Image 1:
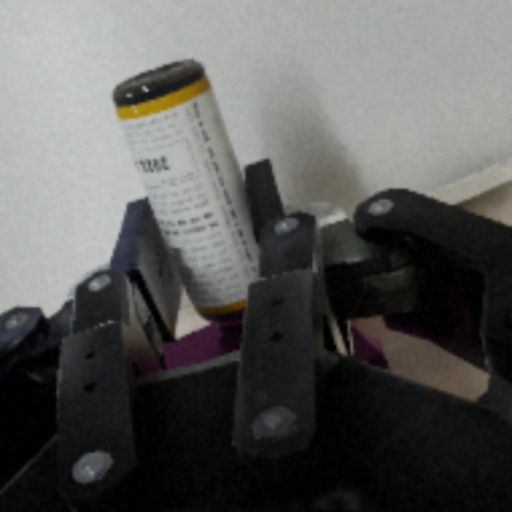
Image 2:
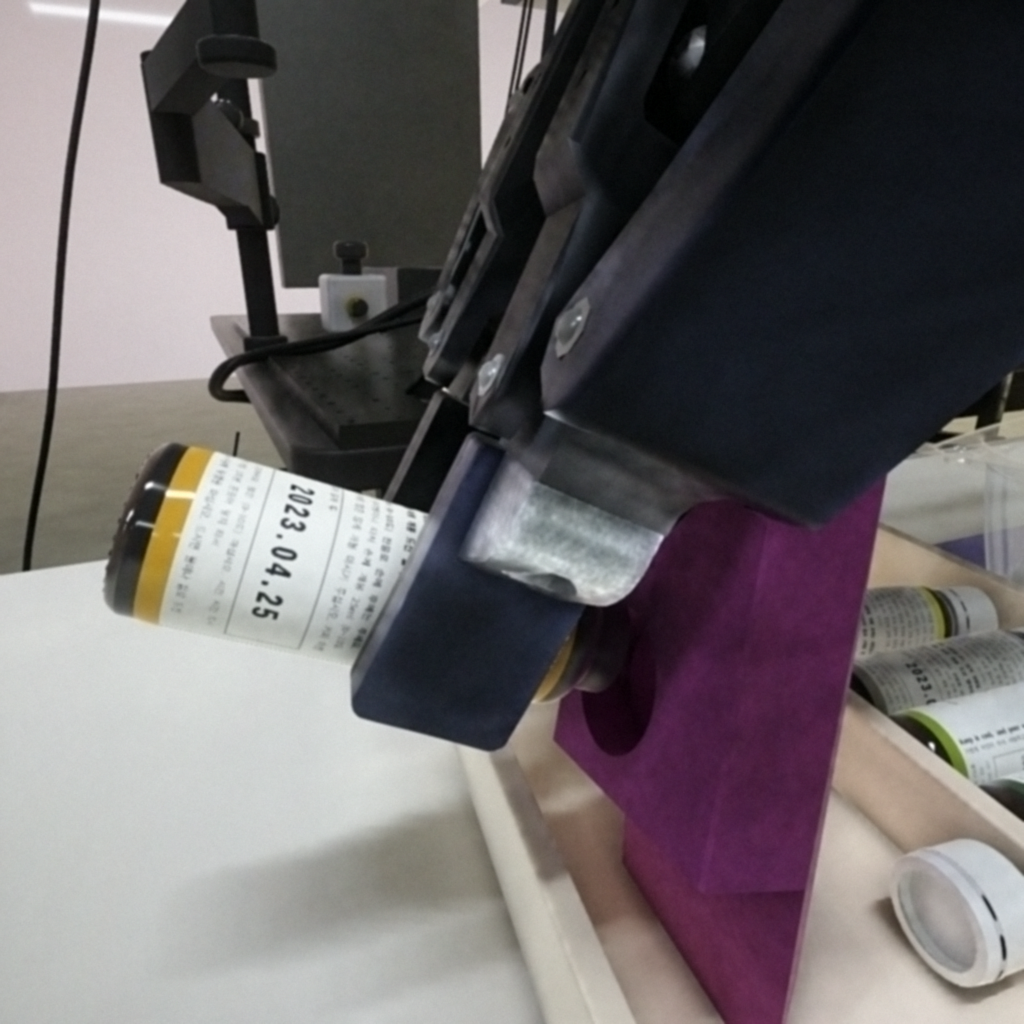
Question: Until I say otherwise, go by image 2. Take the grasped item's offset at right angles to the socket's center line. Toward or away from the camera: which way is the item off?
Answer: Toward the camera
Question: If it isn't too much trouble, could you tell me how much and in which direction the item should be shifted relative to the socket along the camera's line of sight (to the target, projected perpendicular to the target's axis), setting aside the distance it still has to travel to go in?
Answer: 4.7 mm away from the camera
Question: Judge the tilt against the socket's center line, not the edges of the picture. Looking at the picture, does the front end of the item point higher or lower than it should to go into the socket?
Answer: lower
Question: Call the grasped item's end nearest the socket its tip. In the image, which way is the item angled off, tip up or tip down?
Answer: Tip down
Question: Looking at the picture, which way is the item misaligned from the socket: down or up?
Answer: Up
